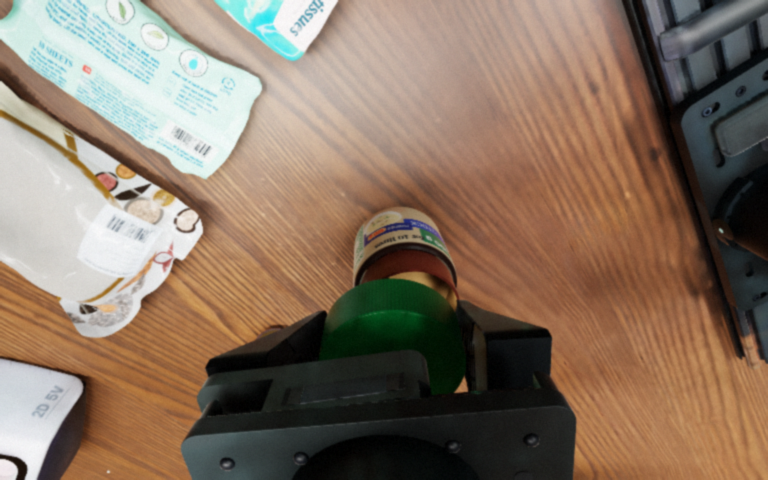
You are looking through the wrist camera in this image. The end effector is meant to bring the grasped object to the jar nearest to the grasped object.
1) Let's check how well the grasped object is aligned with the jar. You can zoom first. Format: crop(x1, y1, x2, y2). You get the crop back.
crop(240, 180, 490, 430)
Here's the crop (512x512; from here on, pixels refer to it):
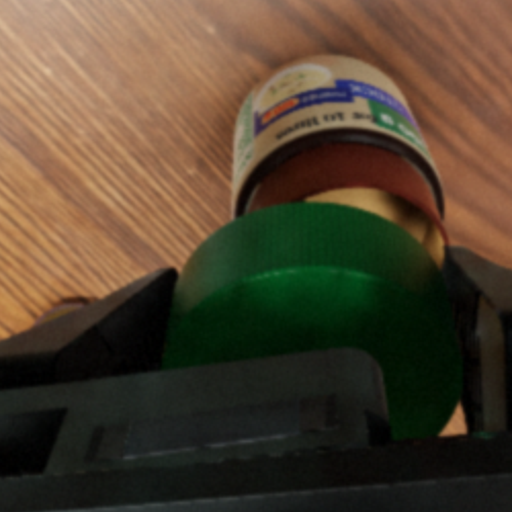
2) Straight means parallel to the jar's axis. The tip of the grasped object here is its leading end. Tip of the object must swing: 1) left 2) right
1
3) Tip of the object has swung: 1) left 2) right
2
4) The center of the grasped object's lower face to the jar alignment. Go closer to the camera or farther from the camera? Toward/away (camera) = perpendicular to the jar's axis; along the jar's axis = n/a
Farther
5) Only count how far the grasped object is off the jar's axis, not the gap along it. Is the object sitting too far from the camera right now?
No
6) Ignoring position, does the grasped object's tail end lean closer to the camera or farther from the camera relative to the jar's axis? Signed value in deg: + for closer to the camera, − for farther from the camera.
+1
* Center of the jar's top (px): (349, 268)
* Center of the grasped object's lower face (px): (310, 315)
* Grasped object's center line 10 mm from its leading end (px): (310, 345)
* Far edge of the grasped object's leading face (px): (327, 411)
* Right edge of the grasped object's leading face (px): (448, 300)
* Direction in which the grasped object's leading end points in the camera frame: [0.00, -0.48, 0.88]
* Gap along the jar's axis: 30 mm
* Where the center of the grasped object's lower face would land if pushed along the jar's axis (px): (301, 239)
